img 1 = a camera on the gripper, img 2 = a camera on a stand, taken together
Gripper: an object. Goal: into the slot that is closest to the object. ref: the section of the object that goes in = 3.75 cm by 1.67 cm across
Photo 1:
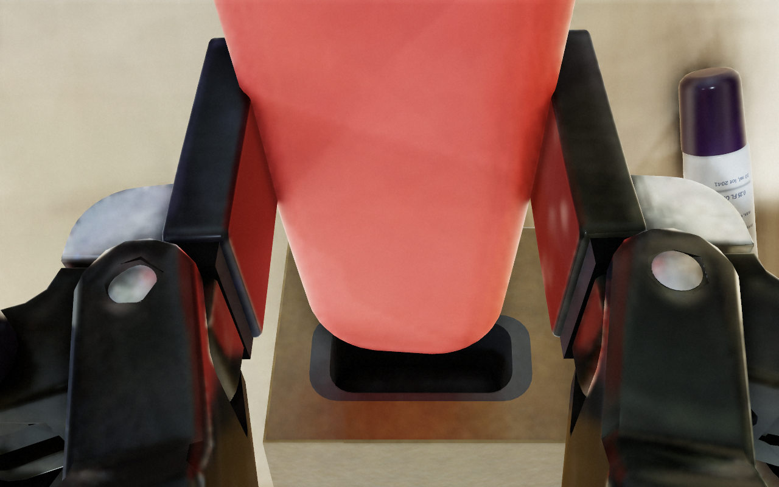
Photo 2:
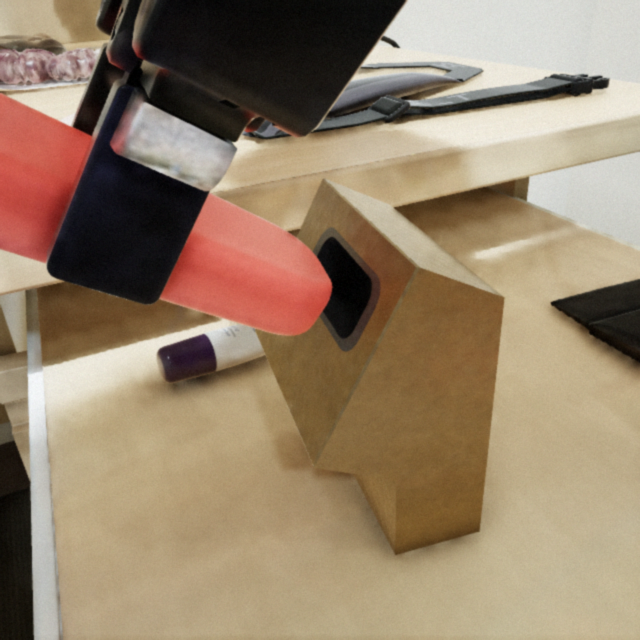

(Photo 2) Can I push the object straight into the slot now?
Not yet. Tilt the object's rear end 4 deg down in the image and 5 deg away from the camera, pivoting on its leading end. Turn it 6 deg counterclockwise, as seen from its rear end. Shift the object 3.9 mm up in the image and 2.1 mm away from the camera. Then slide it straight in.
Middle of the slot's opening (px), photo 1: [422, 355]
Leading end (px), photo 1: [407, 324]
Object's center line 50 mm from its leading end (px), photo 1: [400, 154]
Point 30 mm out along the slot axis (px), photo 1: [429, 261]
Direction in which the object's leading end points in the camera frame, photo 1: [0.04, 0.61, 0.79]
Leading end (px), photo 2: [314, 291]
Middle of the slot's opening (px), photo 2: [336, 283]
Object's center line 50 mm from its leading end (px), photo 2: [136, 220]
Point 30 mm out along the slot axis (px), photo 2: [236, 252]
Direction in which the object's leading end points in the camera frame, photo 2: [0.80, 0.30, 0.52]
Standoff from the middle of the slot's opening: 6.7 mm
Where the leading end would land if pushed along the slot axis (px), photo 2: [335, 298]
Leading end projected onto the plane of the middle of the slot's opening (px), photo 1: [406, 343]

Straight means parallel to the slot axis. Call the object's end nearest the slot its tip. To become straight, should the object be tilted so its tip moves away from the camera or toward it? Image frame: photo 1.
It should be tilted so its tip moves toward the camera.

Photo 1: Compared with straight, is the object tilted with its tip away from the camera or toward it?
It's tilted with its tip away from the camera.

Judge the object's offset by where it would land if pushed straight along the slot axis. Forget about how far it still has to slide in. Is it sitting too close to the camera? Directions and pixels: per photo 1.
No

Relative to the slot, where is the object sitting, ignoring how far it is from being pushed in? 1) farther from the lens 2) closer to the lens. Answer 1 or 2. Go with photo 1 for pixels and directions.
1
